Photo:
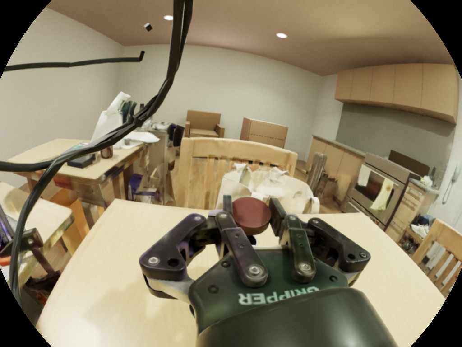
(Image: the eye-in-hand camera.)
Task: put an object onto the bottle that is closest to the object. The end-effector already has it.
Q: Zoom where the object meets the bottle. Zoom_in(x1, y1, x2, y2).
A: zoom_in(190, 190, 290, 290)
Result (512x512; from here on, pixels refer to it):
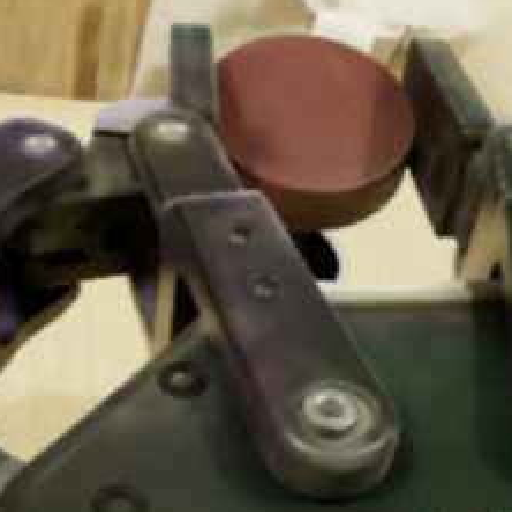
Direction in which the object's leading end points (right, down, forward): [-0.10, 0.82, 0.56]
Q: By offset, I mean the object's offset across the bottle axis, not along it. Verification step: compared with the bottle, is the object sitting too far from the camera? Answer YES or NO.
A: NO
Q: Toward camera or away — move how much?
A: 7.8 mm away from the camera.
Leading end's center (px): [300, 143]
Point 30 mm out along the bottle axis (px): [301, 147]
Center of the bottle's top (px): [272, 254]
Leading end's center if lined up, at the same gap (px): [307, 123]
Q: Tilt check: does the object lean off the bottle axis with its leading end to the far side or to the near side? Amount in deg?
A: Far side, 13.7°
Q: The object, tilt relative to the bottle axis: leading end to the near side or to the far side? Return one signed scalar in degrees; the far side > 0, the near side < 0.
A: 13.7
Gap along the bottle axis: 36.2 mm
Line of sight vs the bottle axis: 48.3°
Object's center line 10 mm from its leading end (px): [309, 108]
